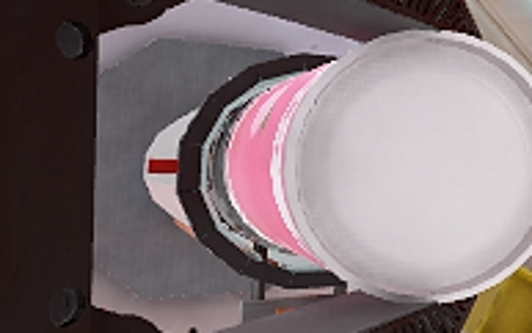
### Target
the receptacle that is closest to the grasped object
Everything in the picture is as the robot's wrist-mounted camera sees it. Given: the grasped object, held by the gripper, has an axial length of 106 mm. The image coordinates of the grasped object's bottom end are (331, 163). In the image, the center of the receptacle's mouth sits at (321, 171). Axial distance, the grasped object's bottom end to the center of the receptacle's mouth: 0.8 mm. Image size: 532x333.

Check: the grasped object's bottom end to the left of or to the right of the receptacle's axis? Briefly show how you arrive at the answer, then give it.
Leading end at (331, 163), receptacle at (321, 171)
Gap along the axis ≈ 0.8 mm
Pushed straight in, it lands at (331, 163)
Its miss has a component of 9.4 px to the right
Scale that way ≈ 3.31 px/mm
Offset = 9.4 / 3.31 = 2.8 mm
=> Right
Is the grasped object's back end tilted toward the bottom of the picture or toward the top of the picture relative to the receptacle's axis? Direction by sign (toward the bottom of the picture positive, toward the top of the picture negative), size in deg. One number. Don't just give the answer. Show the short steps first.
Leading end at (331, 163)
50 mm back along its center line: (372, 164)
If it were straight, that would be at (375, 163)
The difference has a component of 1.3 px toward the bottom of the picture
At about 3.53 px/mm, that's 1.3 / 3.53 = 0.4 mm
Its back end leans asin(0.4 / 50) = 0° that way
=> 0
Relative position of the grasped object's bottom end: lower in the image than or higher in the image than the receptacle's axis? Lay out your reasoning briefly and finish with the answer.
Leading end at (331, 163), receptacle at (321, 171)
Gap along the axis ≈ 0.8 mm
Pushed straight in, it lands at (331, 163)
Its miss has a component of 7.5 px toward the top of the picture
Scale that way ≈ 3.0 px/mm
Offset = 7.5 / 3.0 = 2.5 mm
=> Higher
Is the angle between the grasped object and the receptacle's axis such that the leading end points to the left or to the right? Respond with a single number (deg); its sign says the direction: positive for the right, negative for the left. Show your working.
Leading end at (331, 163)
50 mm back along its center line: (372, 164)
If it were straight, that would be at (375, 163)
The difference has a component of 2.1 px to the left
At about 3.77 px/mm, that's 2.1 / 3.77 = 0.6 mm
Its back end leans asin(0.6 / 50) = 1° that way, so its leading end points to the right
=> 1
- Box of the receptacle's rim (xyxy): [203, 72, 422, 269]
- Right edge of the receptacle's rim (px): (423, 170)
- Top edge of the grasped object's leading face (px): (333, 72)
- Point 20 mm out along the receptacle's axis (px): (336, 171)
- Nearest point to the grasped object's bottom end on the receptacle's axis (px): (322, 171)
